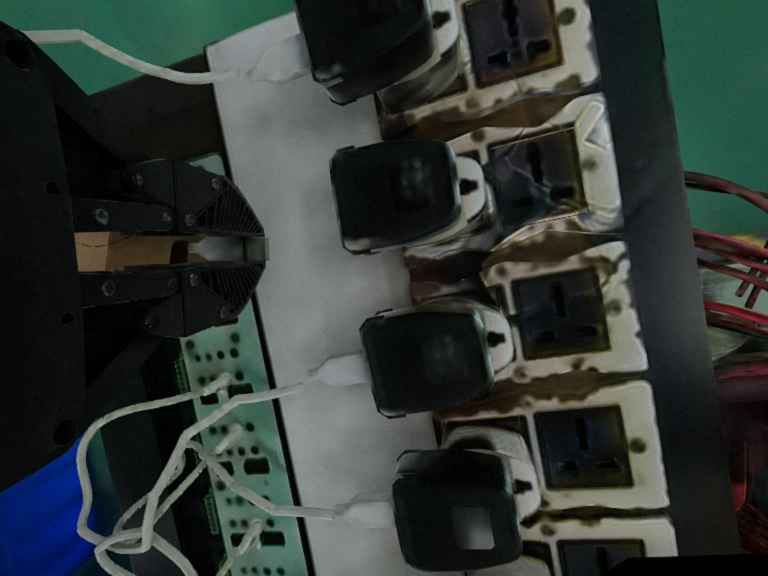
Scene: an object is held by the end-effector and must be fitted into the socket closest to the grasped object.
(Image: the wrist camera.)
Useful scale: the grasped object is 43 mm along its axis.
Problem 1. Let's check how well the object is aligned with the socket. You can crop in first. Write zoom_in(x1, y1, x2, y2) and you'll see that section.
zoom_in(130, 190, 280, 340)
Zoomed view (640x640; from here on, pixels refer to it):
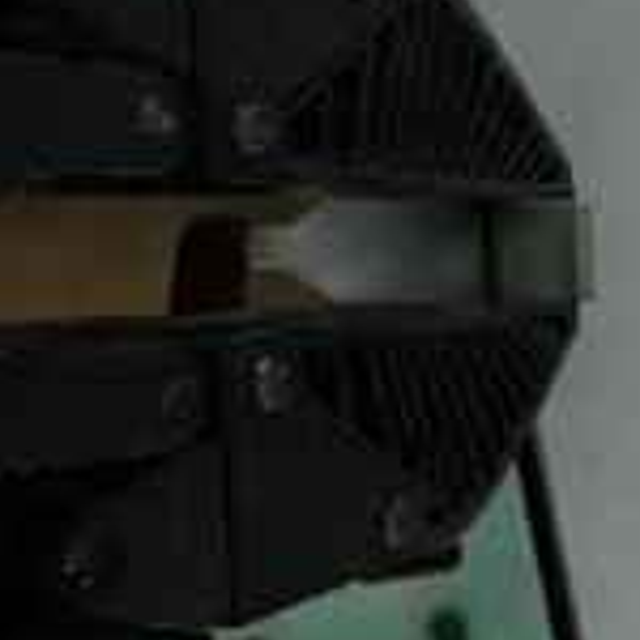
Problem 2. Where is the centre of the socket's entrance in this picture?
x=207, y=296
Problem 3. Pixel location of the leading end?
x=258, y=248
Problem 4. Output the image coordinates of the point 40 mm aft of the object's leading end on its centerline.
x=561, y=252
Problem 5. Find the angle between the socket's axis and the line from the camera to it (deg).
51.7 deg
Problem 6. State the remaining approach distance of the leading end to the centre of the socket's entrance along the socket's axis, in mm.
2.4 mm
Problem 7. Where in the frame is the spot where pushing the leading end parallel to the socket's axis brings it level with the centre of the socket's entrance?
x=241, y=243
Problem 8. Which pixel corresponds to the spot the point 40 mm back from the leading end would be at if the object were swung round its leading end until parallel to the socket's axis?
x=548, y=326
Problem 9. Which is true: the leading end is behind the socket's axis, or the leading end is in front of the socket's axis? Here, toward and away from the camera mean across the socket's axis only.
Behind
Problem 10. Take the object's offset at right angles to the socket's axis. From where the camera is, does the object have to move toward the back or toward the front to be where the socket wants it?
front
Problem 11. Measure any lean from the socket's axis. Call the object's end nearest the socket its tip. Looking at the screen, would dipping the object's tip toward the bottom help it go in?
No
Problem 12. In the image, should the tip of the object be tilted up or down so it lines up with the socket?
up
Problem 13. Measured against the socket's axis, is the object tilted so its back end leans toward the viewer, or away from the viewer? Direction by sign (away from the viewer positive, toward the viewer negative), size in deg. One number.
0.2
